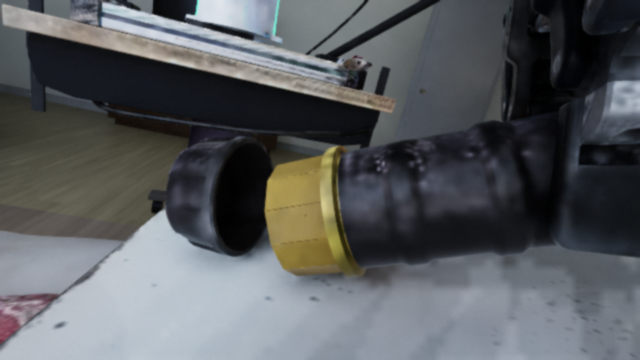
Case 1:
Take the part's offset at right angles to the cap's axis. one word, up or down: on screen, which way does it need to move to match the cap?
up

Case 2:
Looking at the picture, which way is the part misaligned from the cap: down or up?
Down

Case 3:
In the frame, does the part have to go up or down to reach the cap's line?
It has to go up in the frame.

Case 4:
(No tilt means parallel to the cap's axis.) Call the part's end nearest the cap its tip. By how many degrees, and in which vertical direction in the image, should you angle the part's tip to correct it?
15° up

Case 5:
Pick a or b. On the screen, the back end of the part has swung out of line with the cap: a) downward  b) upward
b

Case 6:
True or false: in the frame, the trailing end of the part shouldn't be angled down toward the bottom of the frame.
False

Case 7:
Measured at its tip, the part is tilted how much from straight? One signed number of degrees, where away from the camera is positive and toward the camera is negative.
+3°

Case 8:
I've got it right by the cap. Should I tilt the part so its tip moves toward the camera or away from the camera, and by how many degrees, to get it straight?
Tip toward the camera, 3°
